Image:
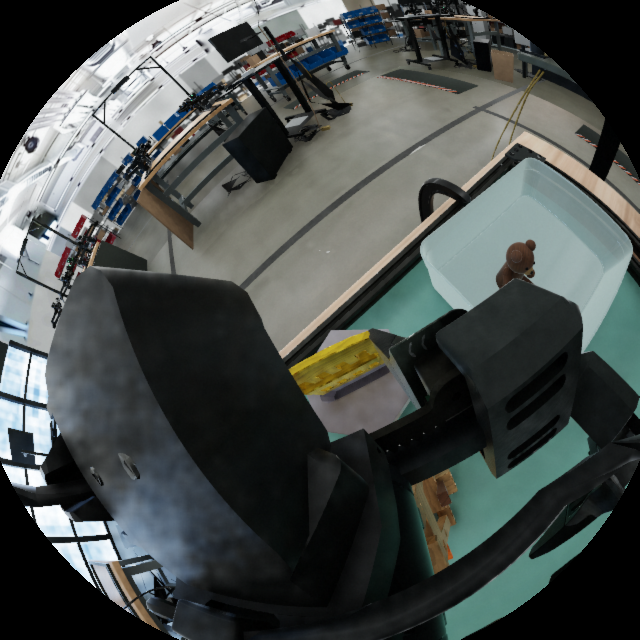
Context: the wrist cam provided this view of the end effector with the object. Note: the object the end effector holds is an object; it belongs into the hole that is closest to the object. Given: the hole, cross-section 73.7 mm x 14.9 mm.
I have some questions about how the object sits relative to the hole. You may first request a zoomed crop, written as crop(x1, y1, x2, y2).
crop(290, 280, 450, 440)
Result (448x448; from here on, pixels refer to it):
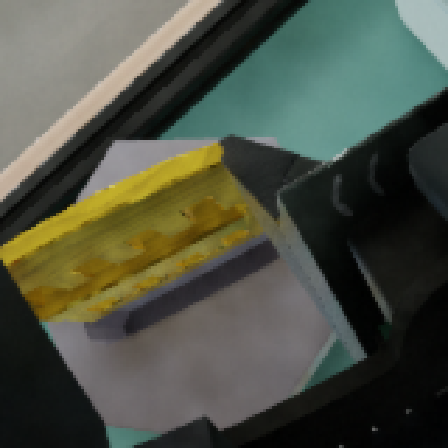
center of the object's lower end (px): (179, 270)
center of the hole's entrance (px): (181, 285)
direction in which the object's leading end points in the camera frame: [0.39, 0.31, 0.87]
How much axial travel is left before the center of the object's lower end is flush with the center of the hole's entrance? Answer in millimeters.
Unclear from this far: roughly 0 to 18 mm. A closer look would help.
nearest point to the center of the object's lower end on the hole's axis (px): (178, 284)
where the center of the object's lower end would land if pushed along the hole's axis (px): (181, 271)
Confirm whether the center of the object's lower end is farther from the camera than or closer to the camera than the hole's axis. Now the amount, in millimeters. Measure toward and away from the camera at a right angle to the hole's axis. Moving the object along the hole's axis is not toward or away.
farther, 1 mm
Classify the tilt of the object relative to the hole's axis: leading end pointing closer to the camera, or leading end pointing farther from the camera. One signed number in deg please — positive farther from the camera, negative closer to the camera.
1
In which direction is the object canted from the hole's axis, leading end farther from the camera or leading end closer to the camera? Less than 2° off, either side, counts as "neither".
neither
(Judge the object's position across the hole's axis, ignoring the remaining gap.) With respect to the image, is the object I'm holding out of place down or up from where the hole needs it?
up
